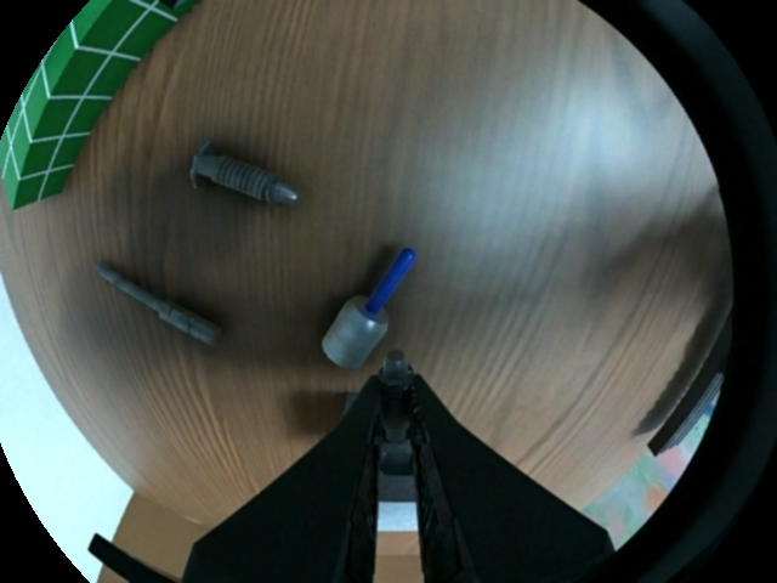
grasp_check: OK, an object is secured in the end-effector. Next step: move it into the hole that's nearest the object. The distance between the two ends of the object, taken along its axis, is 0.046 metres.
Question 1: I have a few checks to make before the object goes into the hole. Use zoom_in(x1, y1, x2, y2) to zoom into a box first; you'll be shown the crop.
zoom_in(280, 280, 520, 520)
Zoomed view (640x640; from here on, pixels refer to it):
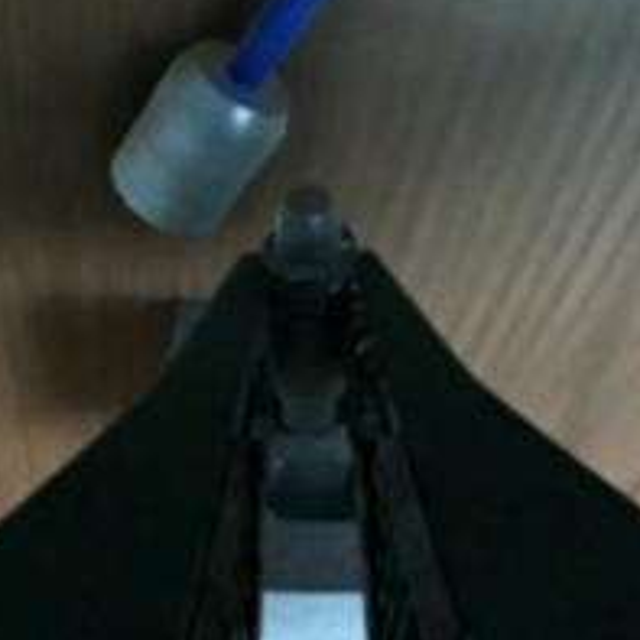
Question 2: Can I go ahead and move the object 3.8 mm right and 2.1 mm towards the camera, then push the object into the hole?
No. Swing the object's back end 4 degrees right and 9 degrees away from the camera, pivoting on its leading end. Then make that move, and guide it straight in.
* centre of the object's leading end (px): (308, 407)
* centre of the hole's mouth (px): (317, 490)
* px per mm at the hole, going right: 6.1
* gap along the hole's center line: 20.9 mm
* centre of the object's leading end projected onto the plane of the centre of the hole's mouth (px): (296, 476)
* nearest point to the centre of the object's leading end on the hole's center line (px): (331, 422)
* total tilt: 10 degrees
